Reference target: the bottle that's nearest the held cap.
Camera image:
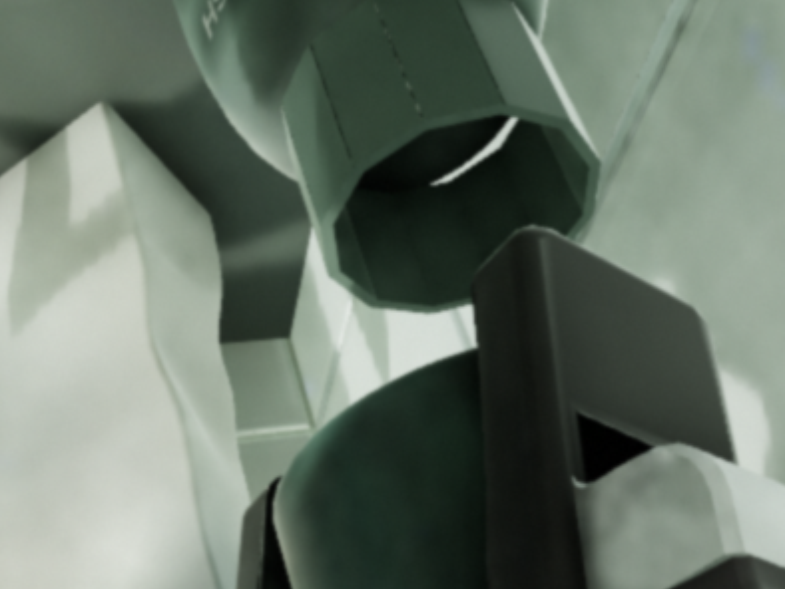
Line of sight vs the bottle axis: 50 degrees
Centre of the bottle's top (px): (463, 220)
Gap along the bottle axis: 28.6 mm
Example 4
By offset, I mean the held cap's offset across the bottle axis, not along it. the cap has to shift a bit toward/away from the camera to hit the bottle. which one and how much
away, 4.6 mm
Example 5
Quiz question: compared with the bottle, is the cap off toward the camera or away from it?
Toward it
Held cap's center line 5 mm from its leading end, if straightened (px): (469, 481)
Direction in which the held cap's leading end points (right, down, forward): [-0.33, -0.86, 0.40]
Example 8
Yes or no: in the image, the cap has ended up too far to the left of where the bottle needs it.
Yes
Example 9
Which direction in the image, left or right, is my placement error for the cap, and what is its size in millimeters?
Left, 9.1 mm
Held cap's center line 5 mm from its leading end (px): (470, 483)
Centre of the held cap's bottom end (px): (453, 438)
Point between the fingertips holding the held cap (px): (451, 402)
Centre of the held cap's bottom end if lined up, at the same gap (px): (548, 426)
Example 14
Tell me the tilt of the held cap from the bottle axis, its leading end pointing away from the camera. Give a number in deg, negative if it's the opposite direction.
-6
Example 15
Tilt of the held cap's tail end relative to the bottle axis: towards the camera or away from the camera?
Away
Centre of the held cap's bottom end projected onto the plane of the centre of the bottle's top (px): (377, 224)
